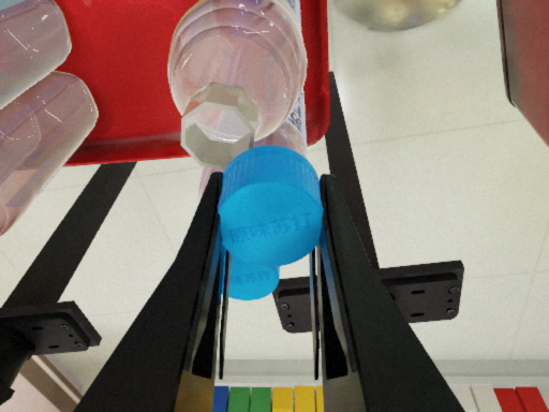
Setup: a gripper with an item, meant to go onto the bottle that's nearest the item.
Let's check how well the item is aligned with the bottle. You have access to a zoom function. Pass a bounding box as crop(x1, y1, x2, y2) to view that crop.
crop(70, 20, 380, 330)
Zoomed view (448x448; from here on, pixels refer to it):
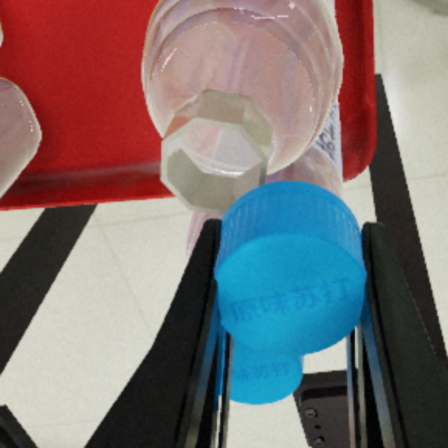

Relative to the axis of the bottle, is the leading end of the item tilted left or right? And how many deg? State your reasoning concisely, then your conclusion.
Leading end at [289, 246]
10 mm back along its center line: [289, 272]
If it were straight, that would be at [287, 274]
The difference has a component of 2.0 px right
At about 4.91 px/mm, that's 2.0 / 4.91 = 0.4 mm
Its rear end leans asin(0.4 / 10) = 2° that way, so its leading end points left
Answer: left, 2°

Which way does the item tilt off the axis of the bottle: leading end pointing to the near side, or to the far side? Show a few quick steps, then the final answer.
If it were straight, the item would be seen about 36° from end-on
It's seen about 32° from end-on
Its rear end leans 36 - 32 = 4° to the near side, so its leading end points to the far side
Answer: far side

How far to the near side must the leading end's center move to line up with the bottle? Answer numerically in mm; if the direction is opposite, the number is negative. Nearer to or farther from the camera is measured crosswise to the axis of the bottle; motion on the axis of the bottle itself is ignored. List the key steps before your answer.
Leading end at [289, 246], bottle at [213, 170]
Gap along the axis ≈ 14.9 mm
Pushed straight on, it lands at [291, 209]
Its miss has a component of 24.2 px to the far side
Scale that way ≈ 3.73 px/mm
Offset = 24.2 / 3.73 = 6.5 mm
Answer: +6.5
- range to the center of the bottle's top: 13.6 cm
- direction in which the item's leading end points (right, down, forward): [-0.02, -0.57, 0.82]
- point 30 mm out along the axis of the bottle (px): [190, 247]
